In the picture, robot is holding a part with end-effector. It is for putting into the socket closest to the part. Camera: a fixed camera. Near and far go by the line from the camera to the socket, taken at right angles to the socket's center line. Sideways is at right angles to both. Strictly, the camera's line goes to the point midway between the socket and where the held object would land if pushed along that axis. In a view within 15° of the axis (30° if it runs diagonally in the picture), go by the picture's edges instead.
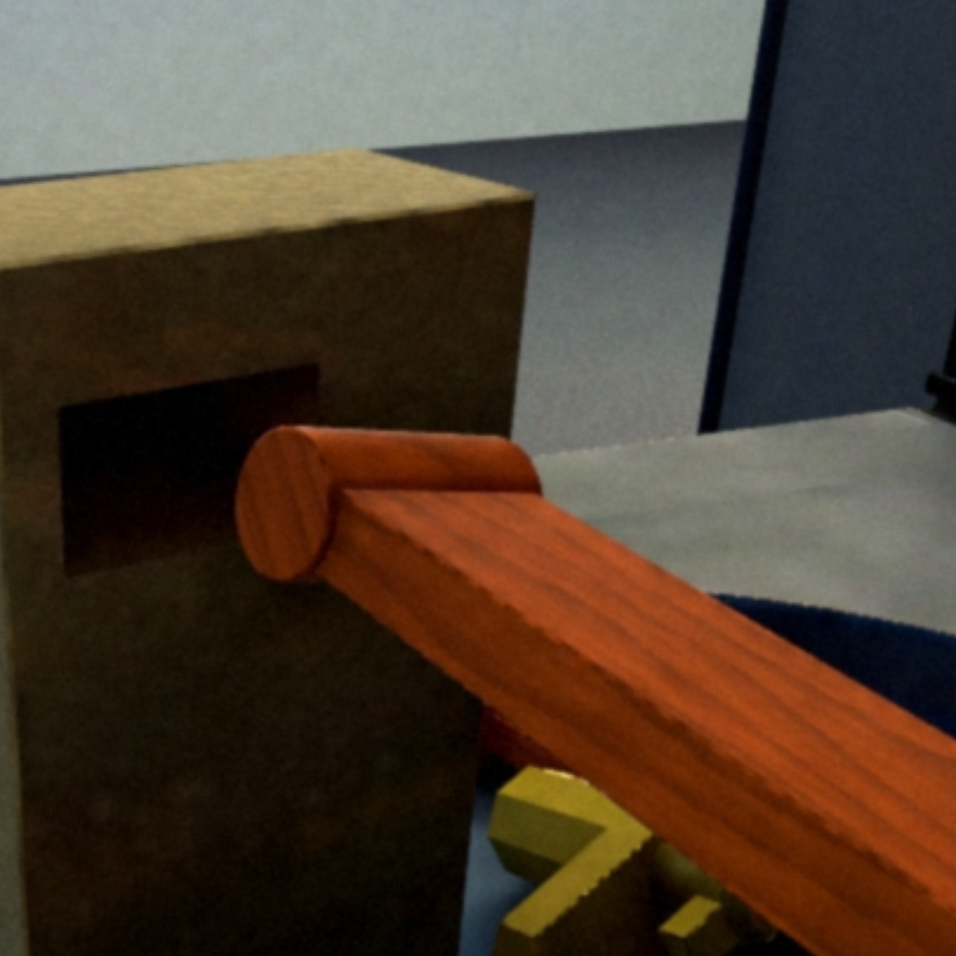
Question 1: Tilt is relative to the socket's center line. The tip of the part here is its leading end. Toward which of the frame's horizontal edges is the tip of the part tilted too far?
Toward the top edge
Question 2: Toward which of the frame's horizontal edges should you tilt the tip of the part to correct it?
Toward the bottom edge
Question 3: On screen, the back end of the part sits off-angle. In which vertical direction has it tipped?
Down
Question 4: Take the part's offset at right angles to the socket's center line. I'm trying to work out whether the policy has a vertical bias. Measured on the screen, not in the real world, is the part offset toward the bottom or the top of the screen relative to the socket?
Top
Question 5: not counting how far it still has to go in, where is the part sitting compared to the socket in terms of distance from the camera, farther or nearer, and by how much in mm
farther, 1.1 mm
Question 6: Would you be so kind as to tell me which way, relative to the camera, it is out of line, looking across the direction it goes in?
Away from the camera
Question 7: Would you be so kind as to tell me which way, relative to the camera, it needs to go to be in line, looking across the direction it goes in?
Toward the camera
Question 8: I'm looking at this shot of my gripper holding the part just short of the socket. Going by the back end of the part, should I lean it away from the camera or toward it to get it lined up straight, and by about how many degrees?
Toward the camera, 5°
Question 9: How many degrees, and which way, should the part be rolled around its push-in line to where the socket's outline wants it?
13° counterclockwise.
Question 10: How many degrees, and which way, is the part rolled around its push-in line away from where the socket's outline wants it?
13° clockwise.
